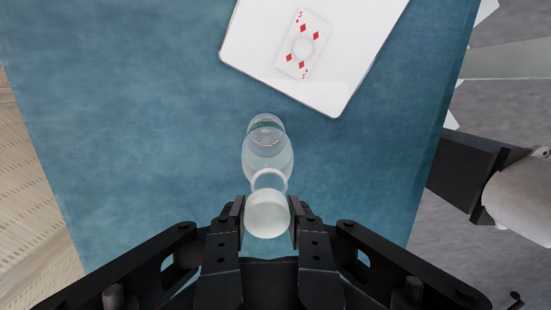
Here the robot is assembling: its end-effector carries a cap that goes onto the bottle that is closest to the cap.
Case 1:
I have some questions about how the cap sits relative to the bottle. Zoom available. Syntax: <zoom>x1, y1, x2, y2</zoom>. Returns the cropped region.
<zoom>220, 160, 320, 260</zoom>
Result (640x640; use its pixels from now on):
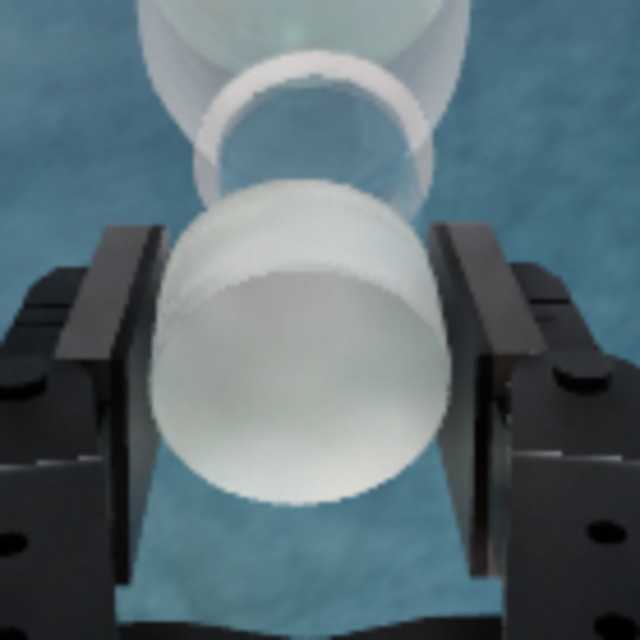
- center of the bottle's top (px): x=318, y=232
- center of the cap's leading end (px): x=298, y=292
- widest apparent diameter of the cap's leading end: 269 px
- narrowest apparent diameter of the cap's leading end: 218 px
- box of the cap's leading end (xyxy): [163, 178, 431, 397]
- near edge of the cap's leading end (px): x=293, y=177
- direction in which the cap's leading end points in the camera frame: [-0.06, -0.40, 0.91]
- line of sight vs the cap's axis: 38 degrees
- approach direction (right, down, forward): [-0.05, -0.34, 0.94]
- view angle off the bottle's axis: 31 degrees
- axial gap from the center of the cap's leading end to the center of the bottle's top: 6.8 mm
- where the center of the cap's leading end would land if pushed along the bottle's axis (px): x=297, y=259
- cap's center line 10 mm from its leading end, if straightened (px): x=299, y=345
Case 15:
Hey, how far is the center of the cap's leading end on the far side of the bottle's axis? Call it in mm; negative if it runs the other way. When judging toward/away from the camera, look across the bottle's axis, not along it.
3.6
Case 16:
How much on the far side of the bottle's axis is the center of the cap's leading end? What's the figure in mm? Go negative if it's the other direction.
3.6
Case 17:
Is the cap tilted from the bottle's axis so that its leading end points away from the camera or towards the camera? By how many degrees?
4 degrees towards
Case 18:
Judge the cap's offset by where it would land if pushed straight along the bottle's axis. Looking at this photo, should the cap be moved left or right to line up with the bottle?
It should be moved right.
